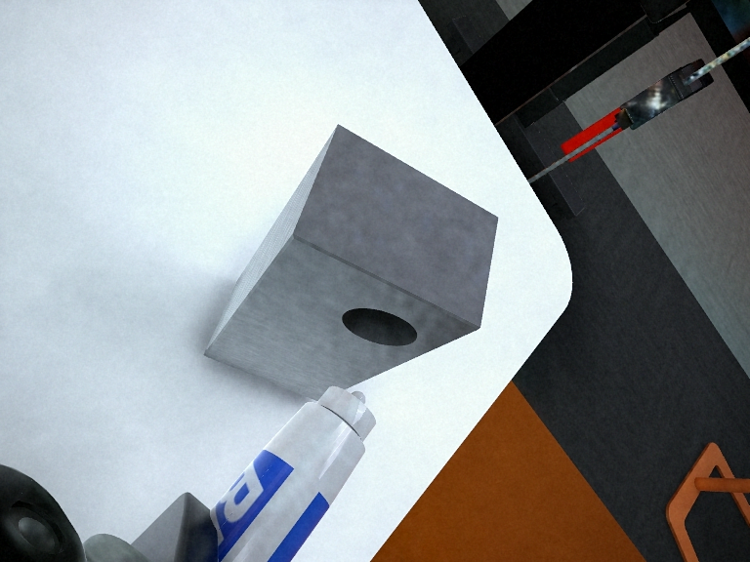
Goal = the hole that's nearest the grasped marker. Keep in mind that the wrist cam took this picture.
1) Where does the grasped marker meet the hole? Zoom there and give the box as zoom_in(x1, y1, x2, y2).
zoom_in(180, 140, 550, 510)
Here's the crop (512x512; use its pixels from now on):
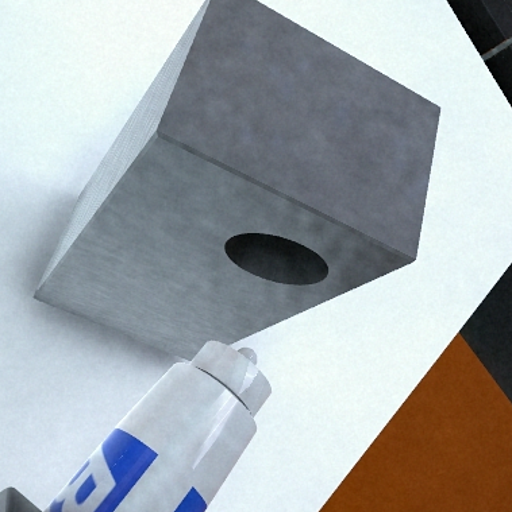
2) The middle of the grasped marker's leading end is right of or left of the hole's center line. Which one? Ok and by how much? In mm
0 mm
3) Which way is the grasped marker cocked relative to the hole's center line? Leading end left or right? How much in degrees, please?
22° right
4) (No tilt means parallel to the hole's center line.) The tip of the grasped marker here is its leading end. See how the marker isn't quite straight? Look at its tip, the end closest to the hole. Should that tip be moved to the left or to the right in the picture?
Left
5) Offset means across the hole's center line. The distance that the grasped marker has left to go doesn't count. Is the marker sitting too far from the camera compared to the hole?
No
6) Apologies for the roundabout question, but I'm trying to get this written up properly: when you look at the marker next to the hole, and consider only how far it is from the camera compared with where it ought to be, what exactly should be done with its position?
Move it farther from the camera
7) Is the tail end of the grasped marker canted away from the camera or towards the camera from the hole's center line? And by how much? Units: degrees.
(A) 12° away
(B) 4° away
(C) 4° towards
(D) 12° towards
C
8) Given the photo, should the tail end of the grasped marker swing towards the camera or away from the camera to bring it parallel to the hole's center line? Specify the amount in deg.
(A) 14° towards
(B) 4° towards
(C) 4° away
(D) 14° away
C
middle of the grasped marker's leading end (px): [252, 350]
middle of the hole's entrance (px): [276, 260]
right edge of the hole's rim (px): [327, 274]
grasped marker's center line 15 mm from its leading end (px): [191, 428]
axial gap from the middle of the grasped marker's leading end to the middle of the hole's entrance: 18 mm
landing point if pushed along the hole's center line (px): [280, 250]
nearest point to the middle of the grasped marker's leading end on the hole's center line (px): [249, 357]
